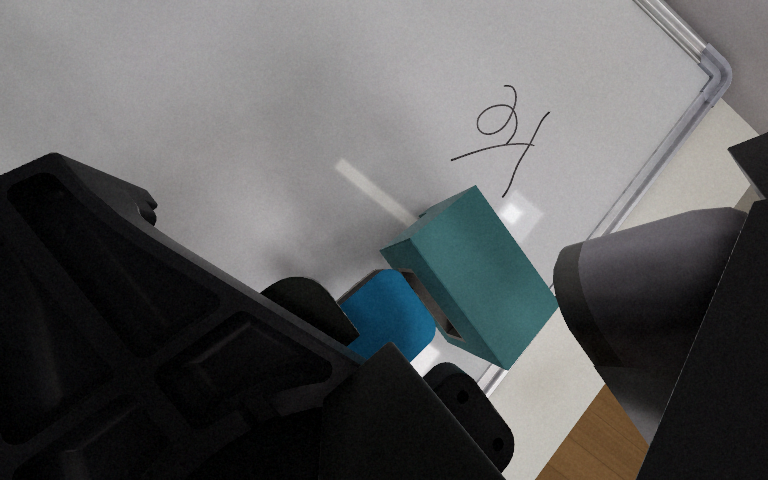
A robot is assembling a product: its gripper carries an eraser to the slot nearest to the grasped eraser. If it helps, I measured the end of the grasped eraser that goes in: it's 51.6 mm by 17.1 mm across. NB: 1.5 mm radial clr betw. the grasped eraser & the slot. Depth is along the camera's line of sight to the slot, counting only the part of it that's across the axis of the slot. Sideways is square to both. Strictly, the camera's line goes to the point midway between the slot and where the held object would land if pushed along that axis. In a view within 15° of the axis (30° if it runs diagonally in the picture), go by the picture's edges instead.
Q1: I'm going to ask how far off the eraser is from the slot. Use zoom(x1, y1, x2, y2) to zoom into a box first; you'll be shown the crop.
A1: zoom(320, 170, 510, 360)
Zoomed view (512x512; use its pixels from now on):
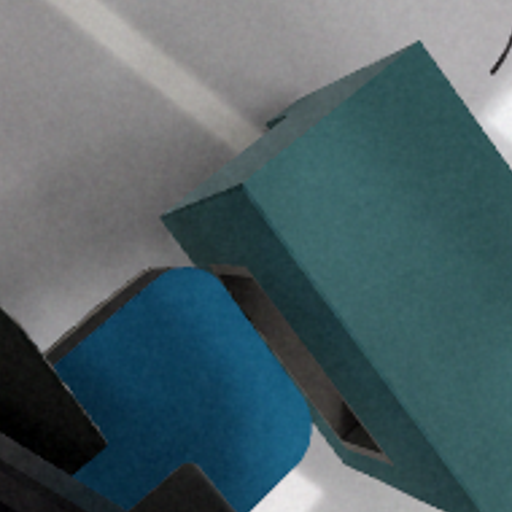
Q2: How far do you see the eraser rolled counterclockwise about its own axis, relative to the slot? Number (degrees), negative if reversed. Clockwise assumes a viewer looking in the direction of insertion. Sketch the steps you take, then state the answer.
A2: Across its leading end, its midline runs from [202, 270] to [296, 402]
Matched to the slot, that would run from [201, 270] to [296, 402]
So it's rolled about 0°
=> 0
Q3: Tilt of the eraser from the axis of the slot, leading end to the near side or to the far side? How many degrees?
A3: 1° to the far side
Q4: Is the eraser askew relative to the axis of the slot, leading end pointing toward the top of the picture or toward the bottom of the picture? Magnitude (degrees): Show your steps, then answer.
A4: Leading end at [249, 336]
30 mm back along its center line: [145, 429]
If it were straight, that would be at [146, 431]
The difference has a component of 2.0 px toward the top of the picture
At about 4.97 px/mm, that's 2.0 / 4.97 = 0.4 mm
Its tail end leans asin(0.4 / 30) = 1° that way, so its leading end points toward the bottom of the picture
=> 1° down
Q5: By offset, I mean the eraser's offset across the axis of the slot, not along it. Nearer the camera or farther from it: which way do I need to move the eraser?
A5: Farther from it.
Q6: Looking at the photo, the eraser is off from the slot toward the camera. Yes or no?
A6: Yes
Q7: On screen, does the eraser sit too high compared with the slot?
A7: Yes
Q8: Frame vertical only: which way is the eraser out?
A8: Toward the top
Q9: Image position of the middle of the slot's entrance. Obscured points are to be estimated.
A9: [297, 361]
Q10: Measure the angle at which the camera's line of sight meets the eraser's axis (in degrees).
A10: 73
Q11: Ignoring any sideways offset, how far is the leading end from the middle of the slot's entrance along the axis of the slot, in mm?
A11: 9.0 mm
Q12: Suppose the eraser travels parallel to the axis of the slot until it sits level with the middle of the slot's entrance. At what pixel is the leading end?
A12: [277, 311]
